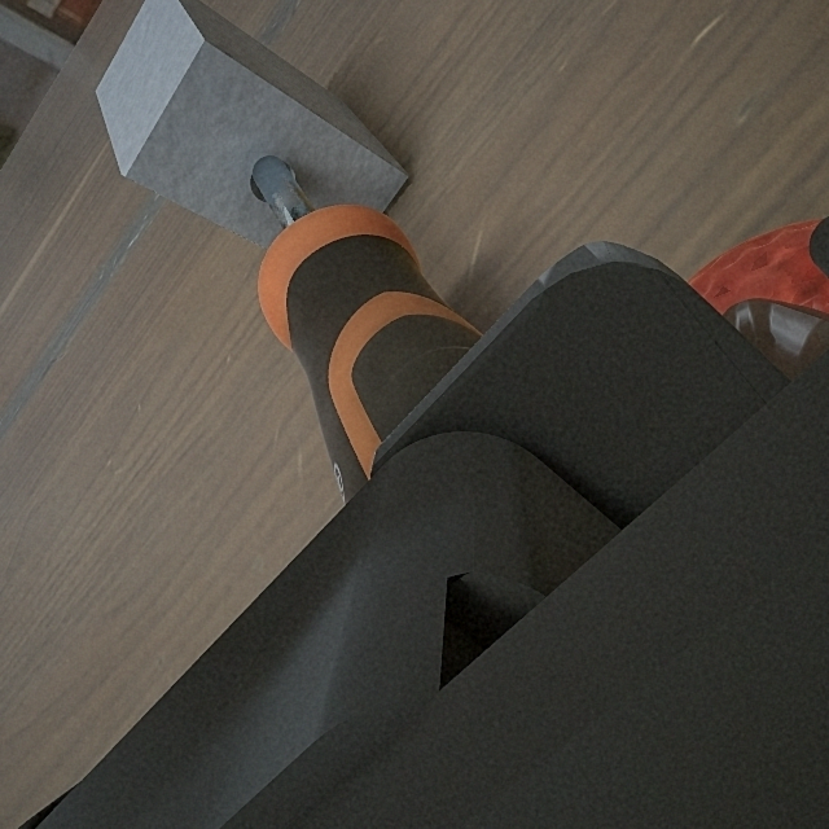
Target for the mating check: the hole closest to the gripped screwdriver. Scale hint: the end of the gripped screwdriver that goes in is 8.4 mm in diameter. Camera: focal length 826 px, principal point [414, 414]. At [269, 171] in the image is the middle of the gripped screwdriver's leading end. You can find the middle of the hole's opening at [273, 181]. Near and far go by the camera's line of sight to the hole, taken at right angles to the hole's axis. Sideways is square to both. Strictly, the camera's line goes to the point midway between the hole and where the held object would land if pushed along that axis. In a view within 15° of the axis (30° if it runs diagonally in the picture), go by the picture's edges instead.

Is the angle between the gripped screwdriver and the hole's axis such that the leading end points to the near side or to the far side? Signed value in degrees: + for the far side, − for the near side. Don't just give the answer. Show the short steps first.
If it were straight, the gripped screwdriver would be seen about 27° from end-on
It's seen about 29° from end-on
Its back end leans 29 - 27 = 2° to the far side, so its leading end points to the near side
=> -2
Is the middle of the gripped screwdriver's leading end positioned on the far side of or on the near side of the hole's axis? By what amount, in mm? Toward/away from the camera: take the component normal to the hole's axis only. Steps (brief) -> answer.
Leading end at [269, 171], hole at [273, 181]
Gap along the axis ≈ 1.4 mm
Pushed straight in, it lands at [267, 169]
Its miss has a component of 13.4 px to the near side
Scale that way ≈ 3.84 px/mm
Offset = 13.4 / 3.84 = 3.5 mm
=> 3.5 mm to the near side
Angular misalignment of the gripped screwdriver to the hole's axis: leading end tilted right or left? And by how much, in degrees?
0°
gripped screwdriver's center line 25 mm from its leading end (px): [299, 219]
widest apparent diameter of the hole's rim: 46 px
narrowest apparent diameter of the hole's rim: 43 px
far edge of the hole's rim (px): [284, 199]
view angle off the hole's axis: 28°
